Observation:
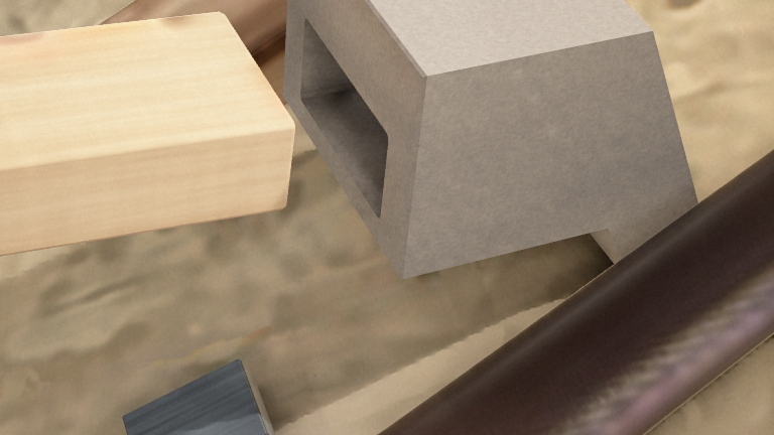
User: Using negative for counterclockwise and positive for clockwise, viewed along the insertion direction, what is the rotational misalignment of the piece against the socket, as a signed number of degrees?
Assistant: -2°
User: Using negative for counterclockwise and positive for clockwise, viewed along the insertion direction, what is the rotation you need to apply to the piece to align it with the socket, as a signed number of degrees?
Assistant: +2°
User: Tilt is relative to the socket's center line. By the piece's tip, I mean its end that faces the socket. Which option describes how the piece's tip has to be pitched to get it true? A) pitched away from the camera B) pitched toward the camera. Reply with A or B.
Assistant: B
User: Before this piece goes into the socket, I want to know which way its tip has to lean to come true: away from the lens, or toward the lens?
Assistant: Toward the lens
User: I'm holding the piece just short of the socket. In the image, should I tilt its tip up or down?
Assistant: Up
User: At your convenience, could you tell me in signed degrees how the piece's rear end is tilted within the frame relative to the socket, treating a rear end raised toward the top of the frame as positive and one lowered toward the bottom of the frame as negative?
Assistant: +3°
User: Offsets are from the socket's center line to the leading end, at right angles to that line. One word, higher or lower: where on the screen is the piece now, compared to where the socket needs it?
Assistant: higher
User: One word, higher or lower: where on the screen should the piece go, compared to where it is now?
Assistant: lower
